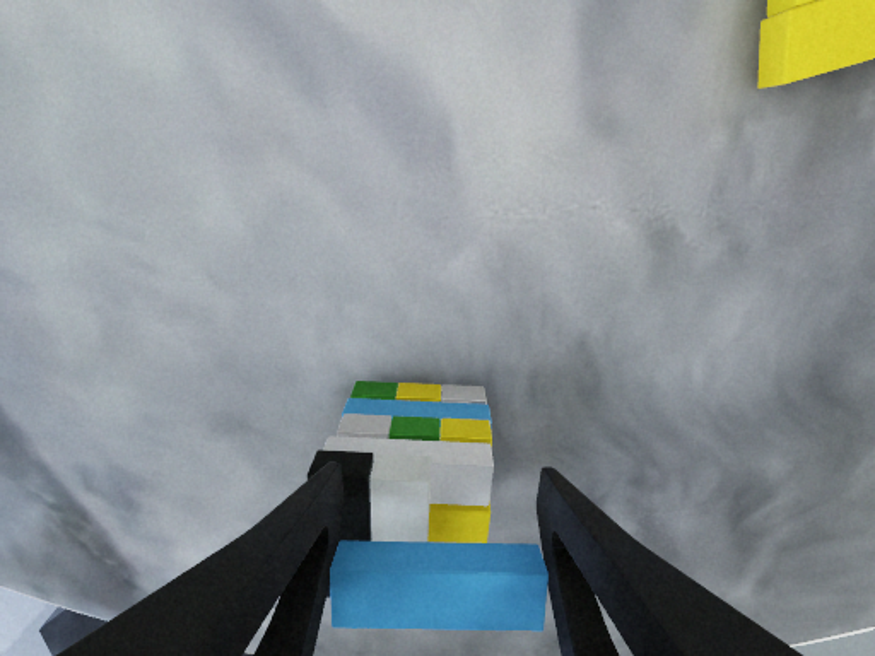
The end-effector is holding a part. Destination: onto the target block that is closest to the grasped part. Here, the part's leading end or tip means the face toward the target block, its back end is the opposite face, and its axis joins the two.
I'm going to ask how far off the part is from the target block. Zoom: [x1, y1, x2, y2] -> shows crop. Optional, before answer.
[340, 340, 630, 630]
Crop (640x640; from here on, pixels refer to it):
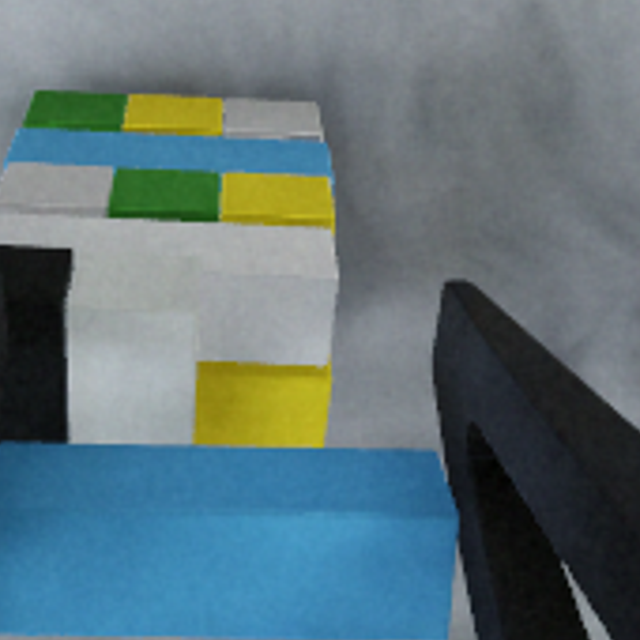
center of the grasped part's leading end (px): (216,503)
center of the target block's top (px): (260,418)
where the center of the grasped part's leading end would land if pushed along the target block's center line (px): (219,361)
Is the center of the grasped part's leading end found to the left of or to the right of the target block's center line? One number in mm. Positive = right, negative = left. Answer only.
-6
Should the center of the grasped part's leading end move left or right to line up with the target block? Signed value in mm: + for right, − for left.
6
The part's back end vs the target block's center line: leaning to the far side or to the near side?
near side
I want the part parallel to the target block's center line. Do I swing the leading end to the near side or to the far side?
near side
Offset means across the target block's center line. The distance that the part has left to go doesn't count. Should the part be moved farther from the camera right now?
Yes
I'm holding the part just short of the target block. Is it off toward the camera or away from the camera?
It's off toward the camera.
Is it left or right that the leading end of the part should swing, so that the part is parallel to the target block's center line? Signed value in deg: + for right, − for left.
1
